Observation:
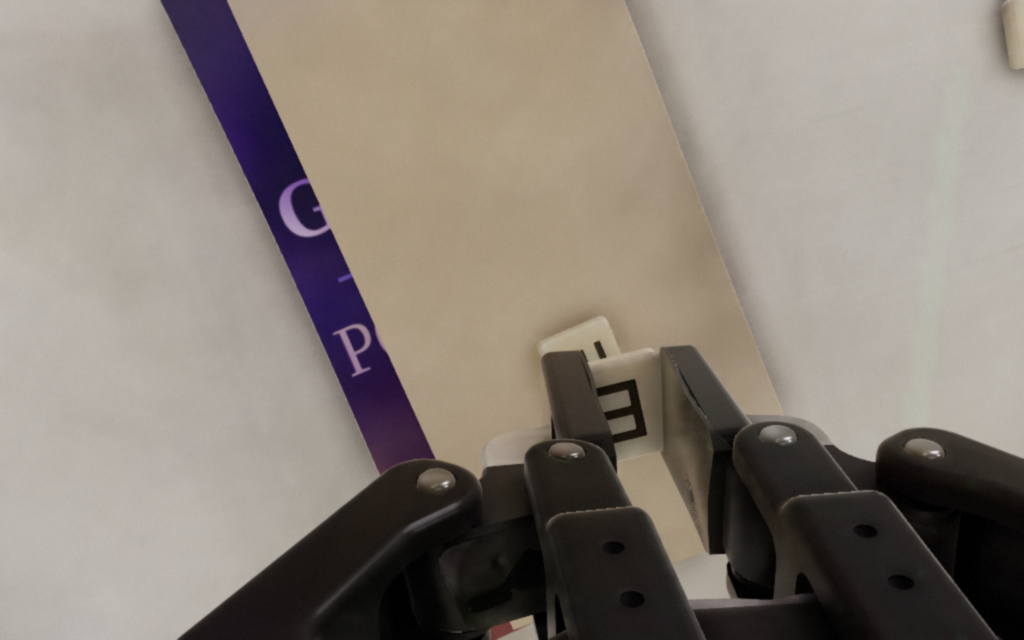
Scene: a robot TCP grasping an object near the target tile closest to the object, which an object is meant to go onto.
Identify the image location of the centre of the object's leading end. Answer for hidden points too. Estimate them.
(615, 405)
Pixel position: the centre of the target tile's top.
(585, 364)
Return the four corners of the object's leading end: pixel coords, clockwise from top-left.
(555, 369), (654, 345), (674, 440), (578, 464)
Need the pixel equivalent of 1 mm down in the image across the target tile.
3.8
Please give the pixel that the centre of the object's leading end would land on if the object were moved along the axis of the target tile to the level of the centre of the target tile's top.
(576, 352)
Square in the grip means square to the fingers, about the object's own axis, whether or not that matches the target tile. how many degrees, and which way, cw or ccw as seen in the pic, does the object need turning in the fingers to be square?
10° cw
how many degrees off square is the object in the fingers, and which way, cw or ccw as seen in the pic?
10° ccw
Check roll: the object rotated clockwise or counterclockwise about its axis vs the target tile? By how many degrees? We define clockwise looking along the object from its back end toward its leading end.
clockwise, 10°
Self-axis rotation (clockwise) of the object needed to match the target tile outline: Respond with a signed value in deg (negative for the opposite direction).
-10
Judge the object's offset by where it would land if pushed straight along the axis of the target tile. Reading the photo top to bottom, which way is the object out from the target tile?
Toward the top
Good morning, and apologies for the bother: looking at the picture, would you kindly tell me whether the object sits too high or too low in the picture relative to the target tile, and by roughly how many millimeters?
Too high, by 3.2 mm
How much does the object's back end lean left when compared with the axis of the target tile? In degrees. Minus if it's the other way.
0
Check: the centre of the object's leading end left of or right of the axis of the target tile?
left
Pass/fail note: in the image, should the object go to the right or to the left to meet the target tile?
To the right
